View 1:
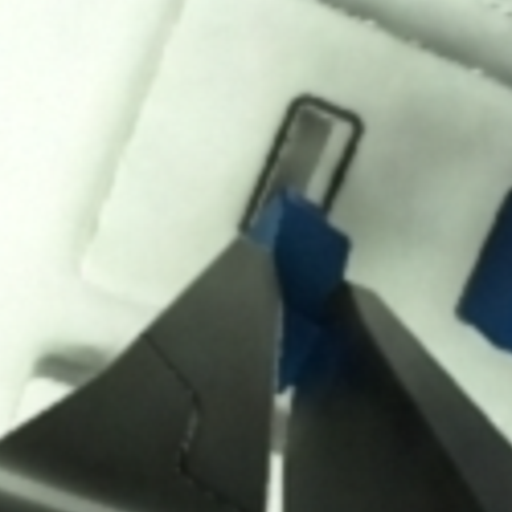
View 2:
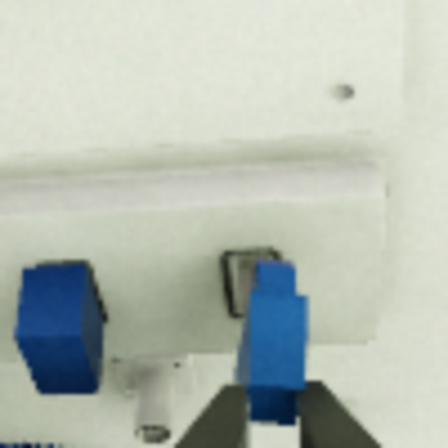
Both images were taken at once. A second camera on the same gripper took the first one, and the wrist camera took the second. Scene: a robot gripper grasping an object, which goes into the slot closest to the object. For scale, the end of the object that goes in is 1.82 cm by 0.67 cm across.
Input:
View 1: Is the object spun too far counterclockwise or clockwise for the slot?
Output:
Clockwise
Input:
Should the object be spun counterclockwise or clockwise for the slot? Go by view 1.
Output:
Counterclockwise
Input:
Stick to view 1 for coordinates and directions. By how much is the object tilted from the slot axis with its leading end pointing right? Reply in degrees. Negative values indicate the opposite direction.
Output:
5
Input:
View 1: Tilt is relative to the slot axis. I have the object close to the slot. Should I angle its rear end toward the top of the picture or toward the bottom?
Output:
Top
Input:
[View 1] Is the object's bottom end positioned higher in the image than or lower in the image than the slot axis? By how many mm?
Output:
Lower, 7.7 mm
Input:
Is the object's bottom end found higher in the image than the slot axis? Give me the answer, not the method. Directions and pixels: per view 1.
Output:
No
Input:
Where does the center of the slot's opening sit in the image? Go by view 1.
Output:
(301, 179)
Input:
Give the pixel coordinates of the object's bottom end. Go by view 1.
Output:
(264, 248)
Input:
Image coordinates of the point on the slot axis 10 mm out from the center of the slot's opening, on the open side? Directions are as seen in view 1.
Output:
(312, 190)
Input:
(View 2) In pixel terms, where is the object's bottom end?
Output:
(267, 297)
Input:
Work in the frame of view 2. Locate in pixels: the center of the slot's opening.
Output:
(253, 285)
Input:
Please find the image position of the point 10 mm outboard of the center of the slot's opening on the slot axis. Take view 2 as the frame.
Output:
(255, 329)
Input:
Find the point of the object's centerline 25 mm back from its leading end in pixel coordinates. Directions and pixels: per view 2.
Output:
(272, 402)
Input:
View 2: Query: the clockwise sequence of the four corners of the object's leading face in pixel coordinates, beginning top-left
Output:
(256, 258), (294, 261), (278, 334), (242, 330)
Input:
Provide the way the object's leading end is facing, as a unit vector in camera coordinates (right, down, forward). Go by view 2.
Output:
[0.00, -0.54, 0.84]
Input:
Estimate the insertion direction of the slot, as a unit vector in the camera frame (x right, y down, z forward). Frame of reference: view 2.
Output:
[-0.01, -0.71, 0.71]
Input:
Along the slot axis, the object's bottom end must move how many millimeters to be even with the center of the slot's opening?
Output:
9.6 mm
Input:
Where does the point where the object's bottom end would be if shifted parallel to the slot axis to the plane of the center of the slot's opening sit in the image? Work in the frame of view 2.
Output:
(265, 254)
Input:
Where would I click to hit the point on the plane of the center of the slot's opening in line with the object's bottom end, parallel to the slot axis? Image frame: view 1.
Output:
(256, 233)
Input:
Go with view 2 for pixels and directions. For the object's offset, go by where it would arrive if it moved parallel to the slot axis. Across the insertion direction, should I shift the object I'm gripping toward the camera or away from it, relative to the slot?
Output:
I should shift it away from the camera.
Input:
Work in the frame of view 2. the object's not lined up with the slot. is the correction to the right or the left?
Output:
to the left
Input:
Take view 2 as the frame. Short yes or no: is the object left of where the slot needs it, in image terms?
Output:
No
